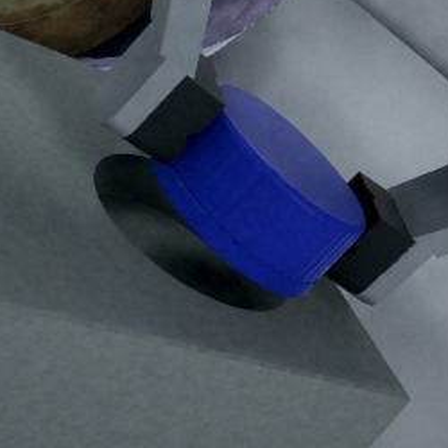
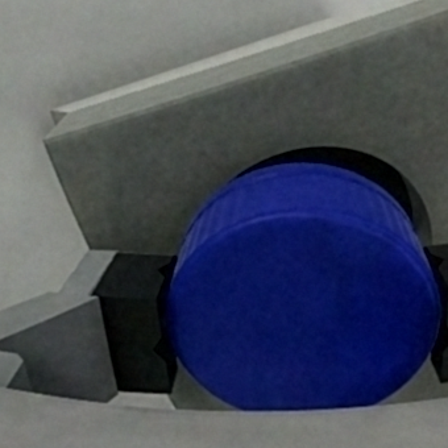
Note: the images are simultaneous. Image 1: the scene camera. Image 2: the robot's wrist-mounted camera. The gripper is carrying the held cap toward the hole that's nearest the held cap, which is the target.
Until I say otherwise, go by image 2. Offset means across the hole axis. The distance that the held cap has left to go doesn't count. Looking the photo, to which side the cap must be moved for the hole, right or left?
Right

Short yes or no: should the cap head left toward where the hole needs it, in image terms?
No

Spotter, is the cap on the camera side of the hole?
Yes

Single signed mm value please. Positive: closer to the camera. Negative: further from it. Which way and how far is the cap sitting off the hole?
2.9
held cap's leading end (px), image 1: [229, 217]
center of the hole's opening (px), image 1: [193, 228]
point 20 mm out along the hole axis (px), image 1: [251, 149]
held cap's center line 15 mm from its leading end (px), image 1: [282, 164]
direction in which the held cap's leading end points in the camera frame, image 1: [-0.66, 0.70, 0.27]
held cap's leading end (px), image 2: [300, 271]
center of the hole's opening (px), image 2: [315, 261]
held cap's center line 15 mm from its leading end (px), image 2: [302, 321]
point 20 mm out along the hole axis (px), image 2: [341, 322]
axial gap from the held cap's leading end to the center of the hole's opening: 6.2 mm
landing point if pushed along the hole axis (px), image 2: [294, 254]
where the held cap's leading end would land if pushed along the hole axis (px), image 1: [211, 241]
